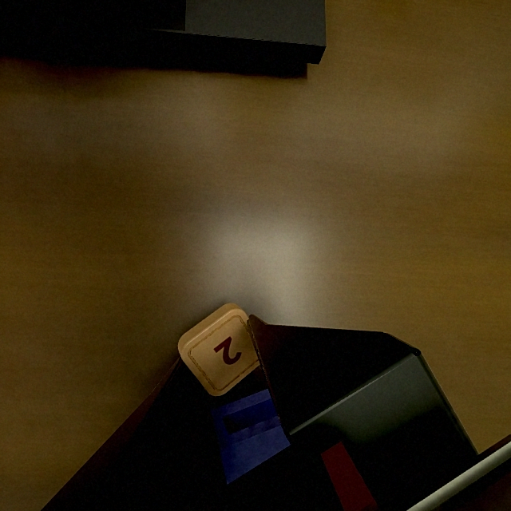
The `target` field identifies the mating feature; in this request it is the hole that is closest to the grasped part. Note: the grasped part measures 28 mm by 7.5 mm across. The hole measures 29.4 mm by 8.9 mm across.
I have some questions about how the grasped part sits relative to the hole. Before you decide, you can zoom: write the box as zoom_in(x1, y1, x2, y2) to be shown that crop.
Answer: zoom_in(160, 280, 380, 500)
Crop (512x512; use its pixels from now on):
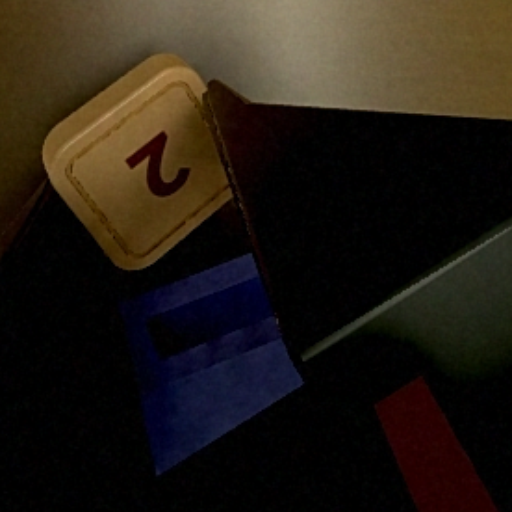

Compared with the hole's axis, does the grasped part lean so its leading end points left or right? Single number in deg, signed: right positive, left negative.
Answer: 14

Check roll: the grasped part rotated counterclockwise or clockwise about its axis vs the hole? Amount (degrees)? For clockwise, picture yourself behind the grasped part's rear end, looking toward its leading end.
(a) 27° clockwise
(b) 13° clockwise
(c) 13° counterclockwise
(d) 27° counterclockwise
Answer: c

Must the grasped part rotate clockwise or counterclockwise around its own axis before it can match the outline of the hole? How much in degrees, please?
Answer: clockwise, 13°

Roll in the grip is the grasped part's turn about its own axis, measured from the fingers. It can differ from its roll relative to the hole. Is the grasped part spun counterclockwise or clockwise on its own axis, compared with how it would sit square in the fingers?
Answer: counterclockwise

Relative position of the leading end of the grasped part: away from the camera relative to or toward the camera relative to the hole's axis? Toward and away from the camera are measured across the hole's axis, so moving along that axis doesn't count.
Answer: away

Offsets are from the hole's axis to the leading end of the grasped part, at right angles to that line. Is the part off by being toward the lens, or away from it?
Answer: Away from the lens, 8.3 mm.

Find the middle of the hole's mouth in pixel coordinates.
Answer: [230, 308]

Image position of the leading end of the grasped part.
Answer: [189, 216]

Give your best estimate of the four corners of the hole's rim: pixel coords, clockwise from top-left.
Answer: [144, 319], [302, 259], [319, 297], [150, 364]

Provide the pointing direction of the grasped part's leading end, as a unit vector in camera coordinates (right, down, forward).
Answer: [0.45, 0.82, 0.35]

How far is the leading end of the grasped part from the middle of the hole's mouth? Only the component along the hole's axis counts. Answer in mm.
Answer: 13.9 mm

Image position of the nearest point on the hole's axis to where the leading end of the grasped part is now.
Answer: [210, 244]

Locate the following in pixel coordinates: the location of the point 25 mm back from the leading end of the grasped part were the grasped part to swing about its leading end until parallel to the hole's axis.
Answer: [151, 94]

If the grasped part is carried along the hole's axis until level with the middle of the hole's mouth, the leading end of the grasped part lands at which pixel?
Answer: [209, 277]
